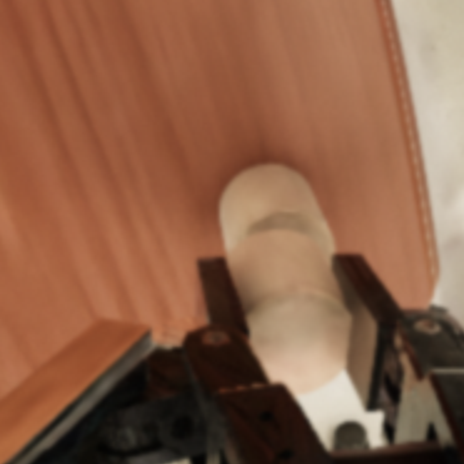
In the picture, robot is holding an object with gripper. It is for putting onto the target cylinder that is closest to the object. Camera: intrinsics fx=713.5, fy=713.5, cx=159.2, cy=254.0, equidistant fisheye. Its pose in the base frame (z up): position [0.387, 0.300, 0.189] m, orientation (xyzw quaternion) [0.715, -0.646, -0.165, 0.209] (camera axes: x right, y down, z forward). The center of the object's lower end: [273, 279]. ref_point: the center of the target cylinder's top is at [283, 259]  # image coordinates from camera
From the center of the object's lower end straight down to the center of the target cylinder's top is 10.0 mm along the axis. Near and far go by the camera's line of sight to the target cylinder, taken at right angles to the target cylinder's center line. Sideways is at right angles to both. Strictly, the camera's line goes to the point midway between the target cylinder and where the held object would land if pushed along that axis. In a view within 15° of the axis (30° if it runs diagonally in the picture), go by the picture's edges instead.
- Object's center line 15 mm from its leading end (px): [284, 312]
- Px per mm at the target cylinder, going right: 3.8
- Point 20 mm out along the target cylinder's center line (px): [298, 302]
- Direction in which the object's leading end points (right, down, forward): [-0.04, -0.48, 0.87]
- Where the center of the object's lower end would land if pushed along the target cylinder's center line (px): [266, 258]
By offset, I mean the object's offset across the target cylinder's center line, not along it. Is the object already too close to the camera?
Yes
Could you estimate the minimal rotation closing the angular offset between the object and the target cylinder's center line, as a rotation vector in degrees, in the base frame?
[0, -2, 0]
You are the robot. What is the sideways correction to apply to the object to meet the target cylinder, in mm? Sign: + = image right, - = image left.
+4.1 mm
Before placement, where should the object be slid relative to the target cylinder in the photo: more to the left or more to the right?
It should be slid more to the right.
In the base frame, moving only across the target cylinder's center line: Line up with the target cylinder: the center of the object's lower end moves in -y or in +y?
-y
